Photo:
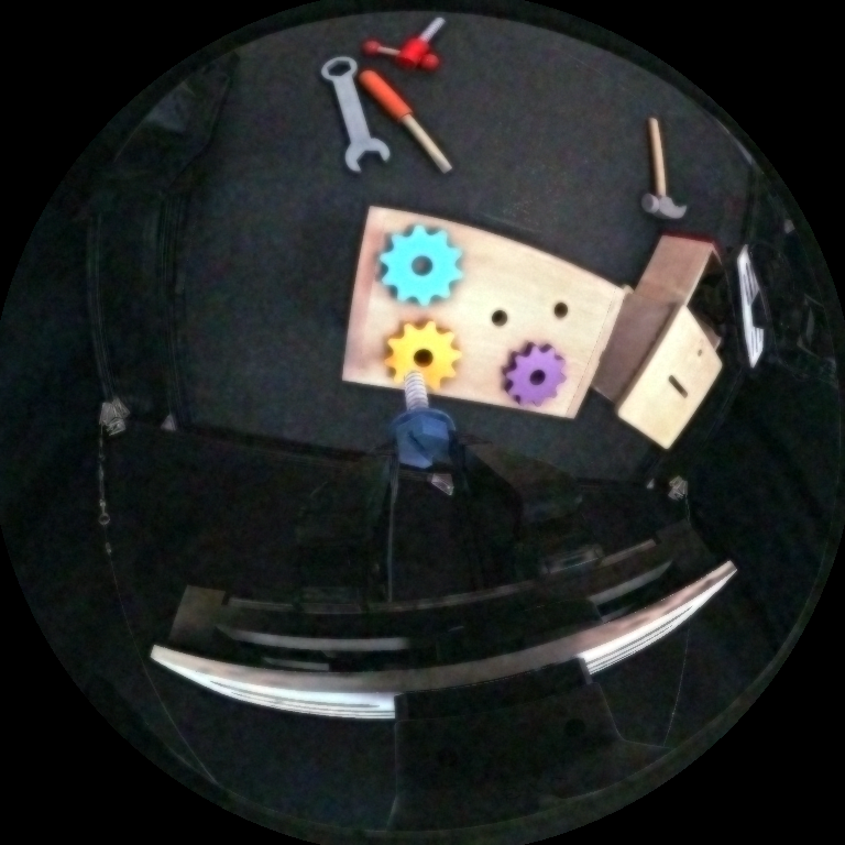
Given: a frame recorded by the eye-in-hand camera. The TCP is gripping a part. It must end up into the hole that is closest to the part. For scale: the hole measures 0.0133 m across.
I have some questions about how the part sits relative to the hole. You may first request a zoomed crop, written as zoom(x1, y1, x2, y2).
zoom(330, 330, 450, 450)
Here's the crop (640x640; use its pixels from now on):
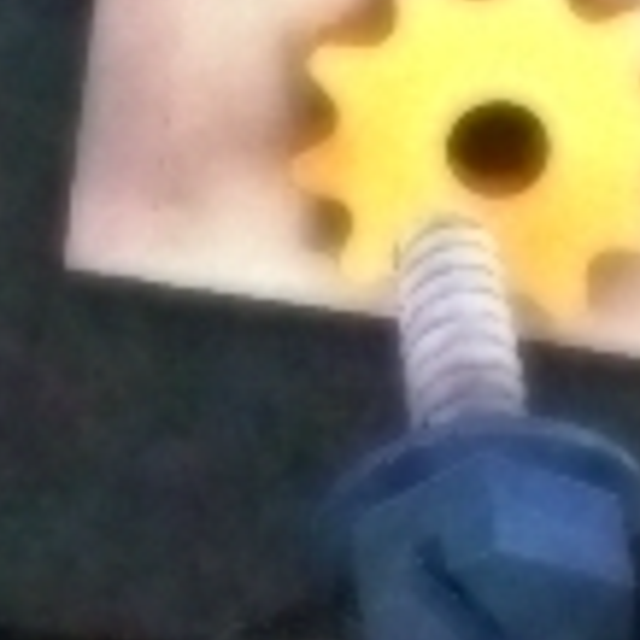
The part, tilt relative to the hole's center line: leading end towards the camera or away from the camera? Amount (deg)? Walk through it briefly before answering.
Leading end at (440, 247)
50 mm back along its center line: (483, 574)
If it were straight, that would be at (470, 475)
The difference has a component of 107.9 px away from the camera
At about 9.18 px/mm, that's 107.9 / 9.18 = 11.8 mm
Its rear end leans asin(11.8 / 50) = 14° that way, so its leading end points towards the camera
So: towards, 14 degrees
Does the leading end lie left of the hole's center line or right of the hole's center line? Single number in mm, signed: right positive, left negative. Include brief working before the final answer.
Leading end at (440, 247), hole at (497, 150)
Gap along the axis ≈ 24.2 mm
Pushed straight in, it lands at (430, 173)
Its miss has a component of 70.5 px left
Scale that way ≈ 7.77 px/mm
Offset = 70.5 / 7.77 = 9.1 mm
So: -9.1
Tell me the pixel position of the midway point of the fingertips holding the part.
(492, 588)
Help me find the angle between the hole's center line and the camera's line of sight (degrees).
21 degrees
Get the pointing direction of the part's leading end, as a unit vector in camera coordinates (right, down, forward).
[-0.10, -0.72, 0.69]
